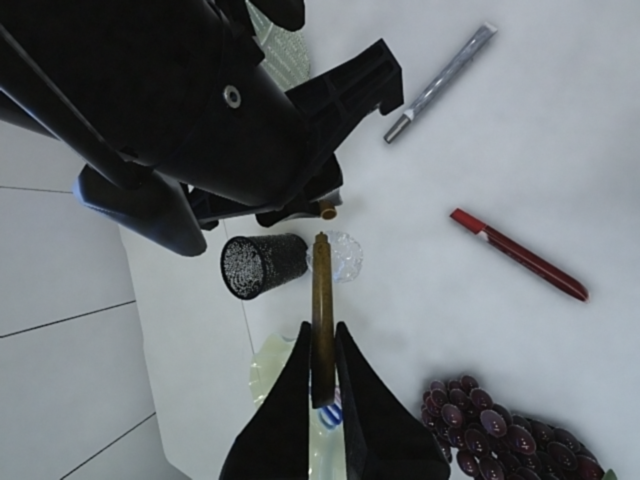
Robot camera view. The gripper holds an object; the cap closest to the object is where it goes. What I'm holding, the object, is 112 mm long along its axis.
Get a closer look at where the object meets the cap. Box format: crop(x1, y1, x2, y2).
crop(250, 180, 350, 280)
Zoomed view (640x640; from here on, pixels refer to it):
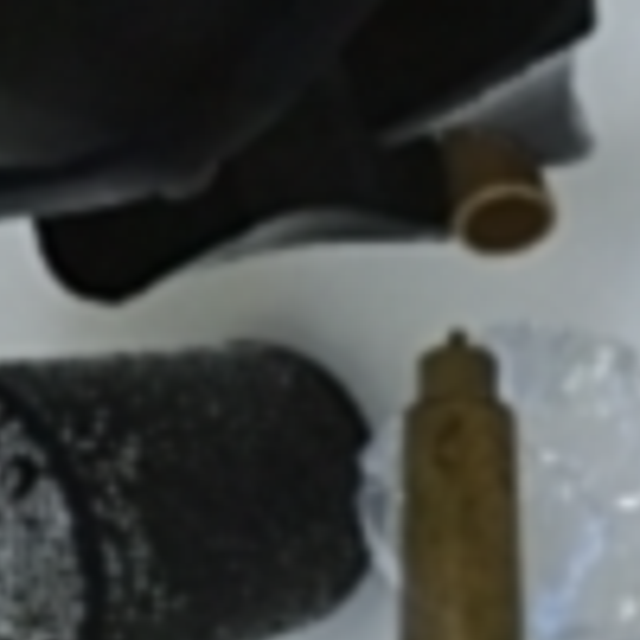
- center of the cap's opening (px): [505, 223]
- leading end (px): [458, 330]
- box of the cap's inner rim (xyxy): [464, 193, 547, 252]
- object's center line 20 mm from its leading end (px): [459, 468]
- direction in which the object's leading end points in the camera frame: [-0.01, -0.86, 0.51]
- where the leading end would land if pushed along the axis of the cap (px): [440, 231]
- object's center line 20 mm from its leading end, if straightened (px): [481, 461]
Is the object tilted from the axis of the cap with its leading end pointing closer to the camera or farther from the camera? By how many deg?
3° closer
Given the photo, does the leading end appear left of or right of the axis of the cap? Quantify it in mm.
9 mm left
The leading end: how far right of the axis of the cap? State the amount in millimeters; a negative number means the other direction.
-9
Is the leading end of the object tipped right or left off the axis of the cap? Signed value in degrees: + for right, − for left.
8
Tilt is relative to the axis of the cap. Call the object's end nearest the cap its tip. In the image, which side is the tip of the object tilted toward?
Right
